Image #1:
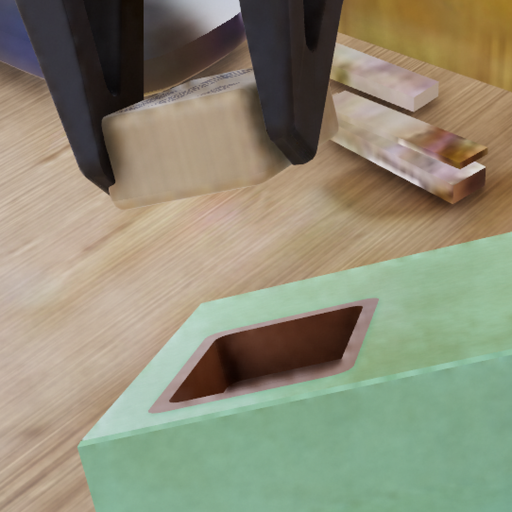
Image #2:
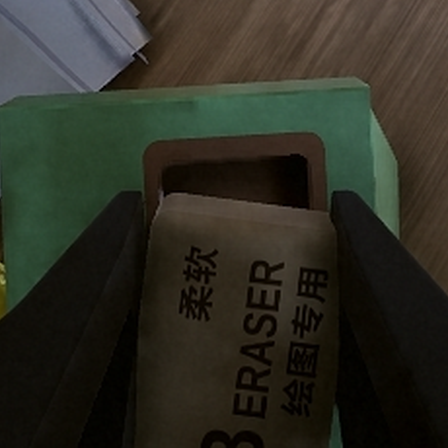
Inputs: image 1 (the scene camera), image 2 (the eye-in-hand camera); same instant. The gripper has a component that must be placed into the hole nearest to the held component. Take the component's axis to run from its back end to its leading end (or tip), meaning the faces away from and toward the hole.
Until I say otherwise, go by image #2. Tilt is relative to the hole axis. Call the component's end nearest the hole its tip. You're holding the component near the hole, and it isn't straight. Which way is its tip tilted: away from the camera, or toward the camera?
away
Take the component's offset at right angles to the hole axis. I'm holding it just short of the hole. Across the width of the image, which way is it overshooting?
To the left.
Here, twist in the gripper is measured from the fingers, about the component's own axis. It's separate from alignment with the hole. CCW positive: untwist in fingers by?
+8°
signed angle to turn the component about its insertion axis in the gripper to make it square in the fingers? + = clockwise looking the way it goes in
-8°
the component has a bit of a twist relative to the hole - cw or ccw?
cw
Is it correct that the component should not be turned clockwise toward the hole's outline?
Yes
